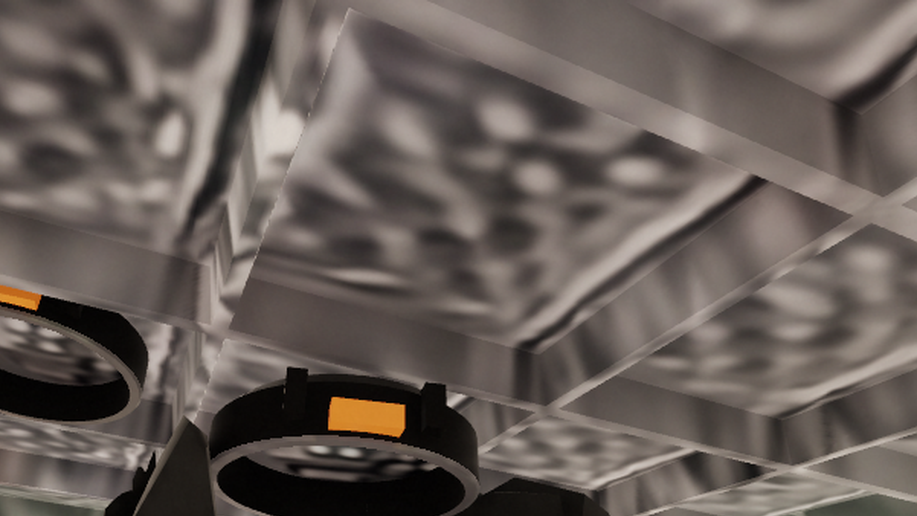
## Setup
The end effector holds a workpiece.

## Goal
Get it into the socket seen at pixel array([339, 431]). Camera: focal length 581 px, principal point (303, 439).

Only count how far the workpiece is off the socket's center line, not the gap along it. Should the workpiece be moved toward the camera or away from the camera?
away from the camera

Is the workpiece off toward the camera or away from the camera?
toward the camera

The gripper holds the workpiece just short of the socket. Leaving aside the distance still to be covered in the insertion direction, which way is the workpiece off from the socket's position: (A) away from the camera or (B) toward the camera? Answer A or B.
B
